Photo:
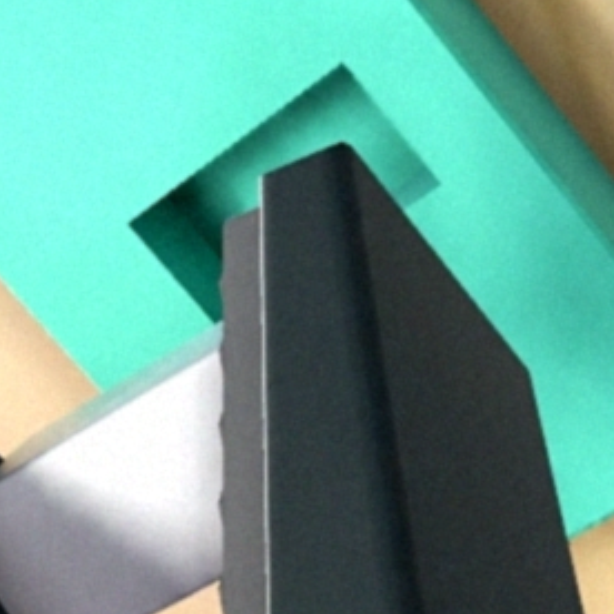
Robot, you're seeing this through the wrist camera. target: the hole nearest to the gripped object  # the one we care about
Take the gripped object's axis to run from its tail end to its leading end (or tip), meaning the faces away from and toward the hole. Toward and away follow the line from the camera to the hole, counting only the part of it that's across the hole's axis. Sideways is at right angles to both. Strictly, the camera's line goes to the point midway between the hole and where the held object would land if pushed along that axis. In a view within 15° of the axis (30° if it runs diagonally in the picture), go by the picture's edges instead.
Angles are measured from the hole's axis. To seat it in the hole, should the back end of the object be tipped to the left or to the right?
right
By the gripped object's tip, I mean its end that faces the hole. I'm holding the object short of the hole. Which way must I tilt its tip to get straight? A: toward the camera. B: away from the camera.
A
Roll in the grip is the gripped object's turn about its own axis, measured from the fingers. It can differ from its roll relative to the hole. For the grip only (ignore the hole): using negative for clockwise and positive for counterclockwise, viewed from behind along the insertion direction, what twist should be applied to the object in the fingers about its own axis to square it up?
-9°
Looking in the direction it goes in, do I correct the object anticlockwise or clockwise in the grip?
clockwise
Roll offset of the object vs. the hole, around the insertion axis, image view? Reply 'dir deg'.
cw 4
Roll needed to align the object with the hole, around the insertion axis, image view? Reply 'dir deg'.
ccw 4
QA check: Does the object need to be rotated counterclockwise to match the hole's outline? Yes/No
Yes
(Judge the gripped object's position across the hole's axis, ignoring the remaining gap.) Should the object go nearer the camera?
No
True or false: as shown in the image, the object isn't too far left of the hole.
True
